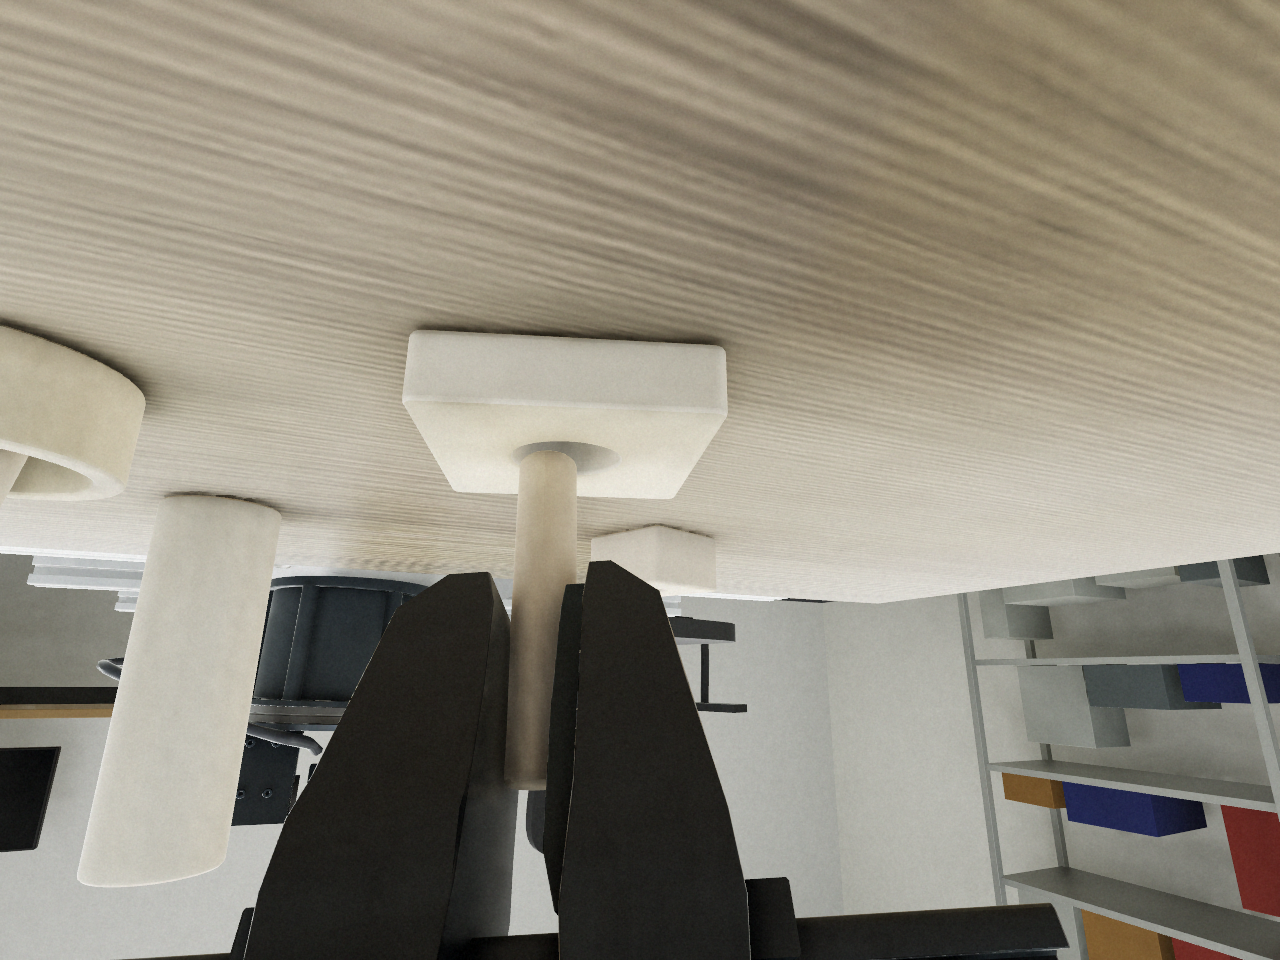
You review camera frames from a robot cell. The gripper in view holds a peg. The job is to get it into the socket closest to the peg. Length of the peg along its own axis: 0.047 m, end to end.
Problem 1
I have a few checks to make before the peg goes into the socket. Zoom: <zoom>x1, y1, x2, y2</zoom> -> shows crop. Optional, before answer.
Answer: <zoom>390, 400, 720, 730</zoom>
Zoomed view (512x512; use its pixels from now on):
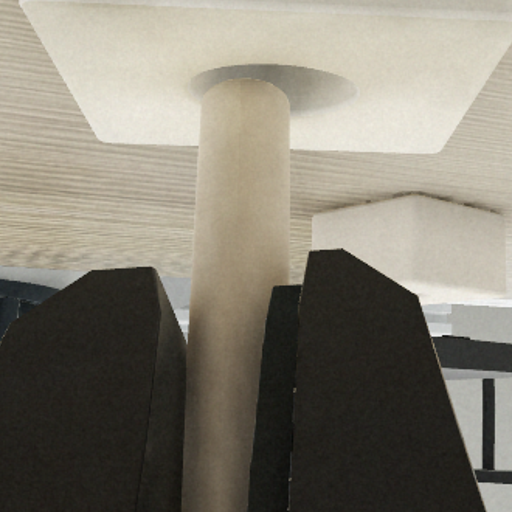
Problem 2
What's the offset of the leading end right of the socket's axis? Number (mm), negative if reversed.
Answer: -2.9
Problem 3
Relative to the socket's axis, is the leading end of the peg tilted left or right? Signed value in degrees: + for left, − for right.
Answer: 1
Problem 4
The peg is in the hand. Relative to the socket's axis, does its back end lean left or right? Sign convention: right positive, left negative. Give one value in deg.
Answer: 1
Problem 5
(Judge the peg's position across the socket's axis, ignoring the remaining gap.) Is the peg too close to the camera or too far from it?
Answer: Too close
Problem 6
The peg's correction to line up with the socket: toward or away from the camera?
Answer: Away
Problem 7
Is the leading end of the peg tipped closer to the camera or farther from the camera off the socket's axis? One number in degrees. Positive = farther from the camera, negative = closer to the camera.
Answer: 17
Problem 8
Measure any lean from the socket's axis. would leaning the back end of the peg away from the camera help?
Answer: yes
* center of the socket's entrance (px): (274, 94)
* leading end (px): (245, 100)
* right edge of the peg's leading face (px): (289, 101)
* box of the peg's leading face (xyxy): [201, 74, 289, 124]
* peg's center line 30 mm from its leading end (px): (237, 388)
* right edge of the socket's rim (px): (358, 98)
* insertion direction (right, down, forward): [0.01, -0.96, 0.28]
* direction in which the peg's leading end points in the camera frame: [-0.05, -0.84, 0.54]
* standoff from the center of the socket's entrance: 1.7 mm
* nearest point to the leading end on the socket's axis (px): (273, 109)
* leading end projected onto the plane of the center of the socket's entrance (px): (246, 84)
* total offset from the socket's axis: 4.0 mm
